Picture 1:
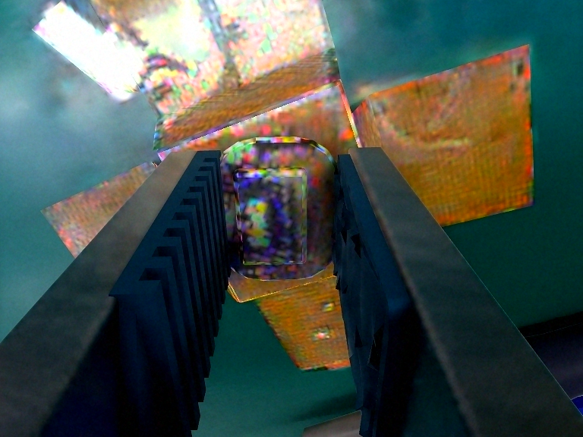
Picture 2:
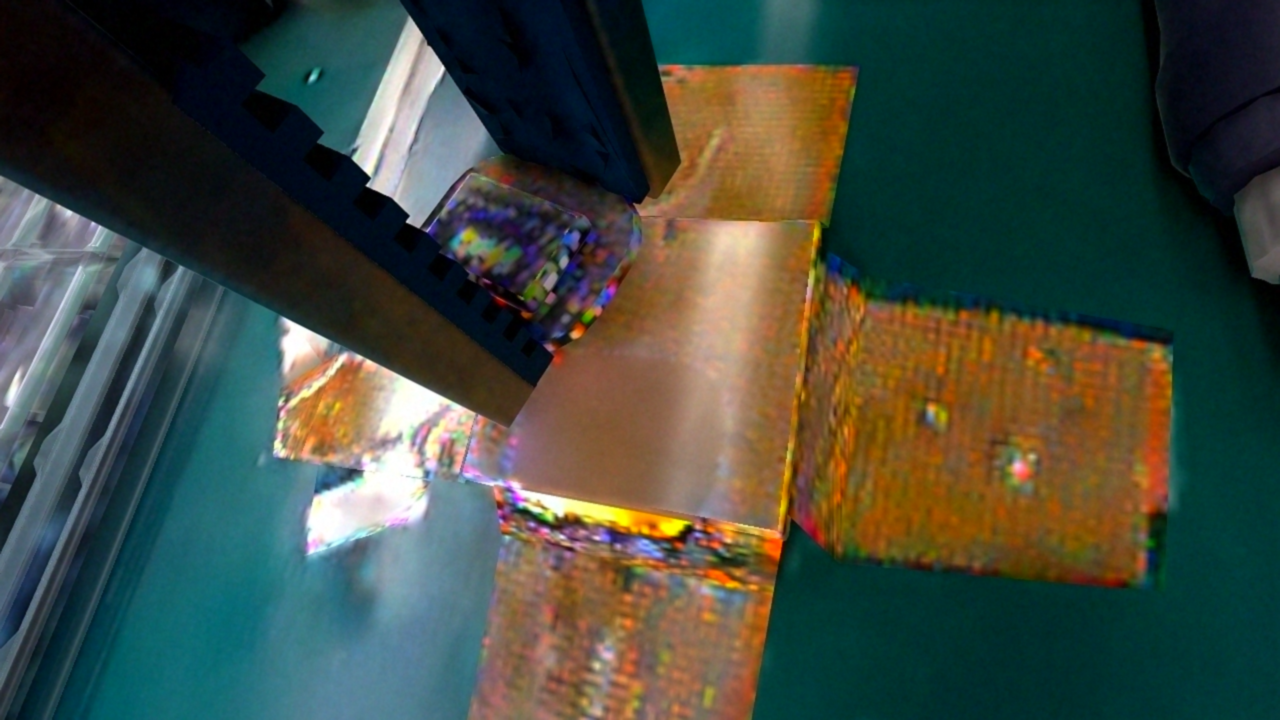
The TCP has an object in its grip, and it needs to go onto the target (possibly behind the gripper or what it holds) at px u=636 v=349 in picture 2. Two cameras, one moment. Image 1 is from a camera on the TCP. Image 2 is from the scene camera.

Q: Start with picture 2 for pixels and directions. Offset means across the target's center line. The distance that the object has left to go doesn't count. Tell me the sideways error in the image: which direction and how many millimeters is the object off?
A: Left, 8.0 mm

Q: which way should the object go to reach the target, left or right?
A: right

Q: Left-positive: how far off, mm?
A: 8.0 mm

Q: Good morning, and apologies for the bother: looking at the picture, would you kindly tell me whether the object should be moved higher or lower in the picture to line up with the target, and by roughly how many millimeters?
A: Lower, by 5.9 mm

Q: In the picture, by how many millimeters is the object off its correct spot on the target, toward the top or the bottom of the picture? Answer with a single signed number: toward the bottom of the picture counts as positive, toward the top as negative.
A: -5.9 mm

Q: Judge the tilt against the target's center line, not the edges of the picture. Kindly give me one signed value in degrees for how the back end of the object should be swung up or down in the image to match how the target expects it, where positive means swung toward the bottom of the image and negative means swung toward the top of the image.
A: +3°

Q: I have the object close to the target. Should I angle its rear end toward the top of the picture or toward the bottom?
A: Bottom
